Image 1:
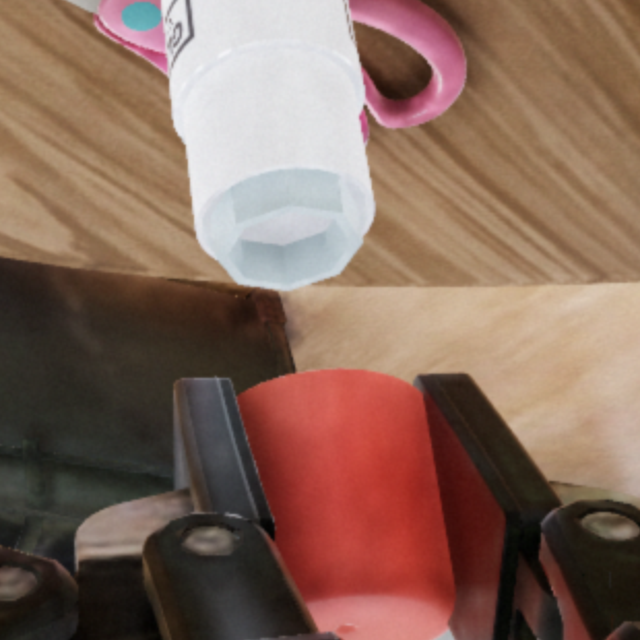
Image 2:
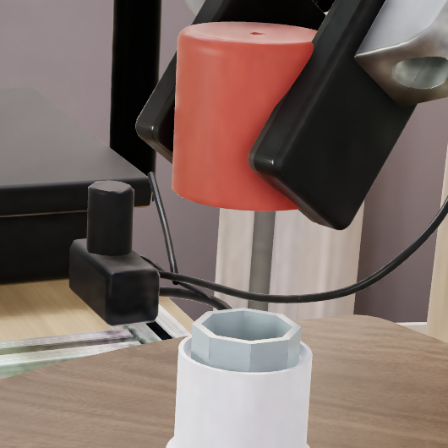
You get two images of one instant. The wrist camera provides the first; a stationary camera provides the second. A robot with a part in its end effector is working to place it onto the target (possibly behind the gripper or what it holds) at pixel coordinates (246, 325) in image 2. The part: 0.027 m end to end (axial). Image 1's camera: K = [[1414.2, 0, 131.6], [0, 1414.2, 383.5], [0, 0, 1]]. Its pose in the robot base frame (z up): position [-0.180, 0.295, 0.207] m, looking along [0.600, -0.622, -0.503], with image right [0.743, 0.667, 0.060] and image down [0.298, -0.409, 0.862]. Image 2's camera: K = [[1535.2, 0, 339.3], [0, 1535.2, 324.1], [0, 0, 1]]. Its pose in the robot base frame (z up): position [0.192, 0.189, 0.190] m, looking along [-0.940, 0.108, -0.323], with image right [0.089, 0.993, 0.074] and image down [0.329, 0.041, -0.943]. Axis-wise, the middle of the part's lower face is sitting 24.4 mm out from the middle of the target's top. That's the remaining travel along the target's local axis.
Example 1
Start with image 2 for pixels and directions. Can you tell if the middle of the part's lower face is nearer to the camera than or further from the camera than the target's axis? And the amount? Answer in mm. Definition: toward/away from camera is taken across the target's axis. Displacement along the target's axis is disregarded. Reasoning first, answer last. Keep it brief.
Image 2: leading end at (250,191), target at (246,325)
Image 1: leading end at (318,422), target at (288,250)
Let g be the gap along the axis, d the offset away from image 2's camera, and s the offset to the right in image 2
s ≈ -0.6 mm
In image 2 it looks 22.4 mm out along the axis: 0.94 g + 0.33 d = 22.4
In image 1 it looks 21.2 mm out along the axis: 0.82 g - 0.47 d - 0.33 s = 21.2
Solving: g = 24.5 mm, d = -1.9 mm
=> 1.9 mm nearer

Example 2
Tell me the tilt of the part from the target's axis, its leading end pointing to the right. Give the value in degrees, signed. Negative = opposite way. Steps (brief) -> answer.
Leading end at (250,191)
20 mm back along its center line: (256,72)
If it were straight, that would be at (257,72)
The difference has a component of 1.2 px to the left
At about 6.13 px/mm, that's 1.2 / 6.13 = 0.2 mm
Its tail end leans asin(0.2 / 20) = 1° that way, so its leading end points to the right
=> 1
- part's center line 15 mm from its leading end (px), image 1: (333,536)
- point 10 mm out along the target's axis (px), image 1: (298,315)
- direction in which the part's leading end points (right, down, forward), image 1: [-0.05, -0.87, 0.50]
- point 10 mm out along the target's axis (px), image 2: (250,270)
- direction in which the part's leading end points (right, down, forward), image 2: [-0.06, 0.95, 0.32]
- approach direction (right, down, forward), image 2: [-0.07, 0.94, 0.32]
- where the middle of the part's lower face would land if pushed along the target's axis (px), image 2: (243,328)
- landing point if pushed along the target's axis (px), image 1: (295,258)
